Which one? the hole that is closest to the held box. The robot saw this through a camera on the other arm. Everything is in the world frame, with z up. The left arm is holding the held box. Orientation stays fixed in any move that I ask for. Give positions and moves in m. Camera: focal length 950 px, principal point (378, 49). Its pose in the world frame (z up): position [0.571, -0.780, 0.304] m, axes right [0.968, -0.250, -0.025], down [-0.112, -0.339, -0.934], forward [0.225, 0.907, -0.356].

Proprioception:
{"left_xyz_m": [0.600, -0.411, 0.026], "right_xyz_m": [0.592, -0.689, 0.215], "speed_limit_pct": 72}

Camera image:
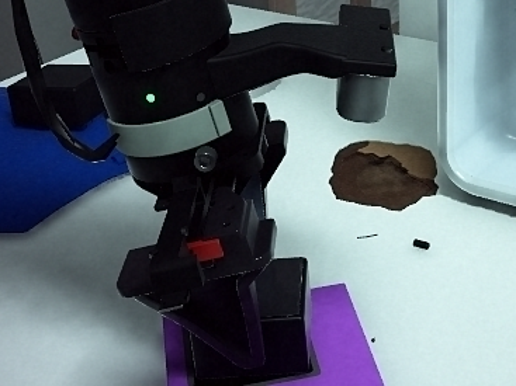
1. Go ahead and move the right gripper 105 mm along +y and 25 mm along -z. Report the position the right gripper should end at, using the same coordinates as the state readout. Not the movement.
[0.592, -0.584, 0.190]
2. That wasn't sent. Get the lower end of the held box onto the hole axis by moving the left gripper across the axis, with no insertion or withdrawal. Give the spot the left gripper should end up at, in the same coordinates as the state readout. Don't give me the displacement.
[0.596, -0.410, 0.026]
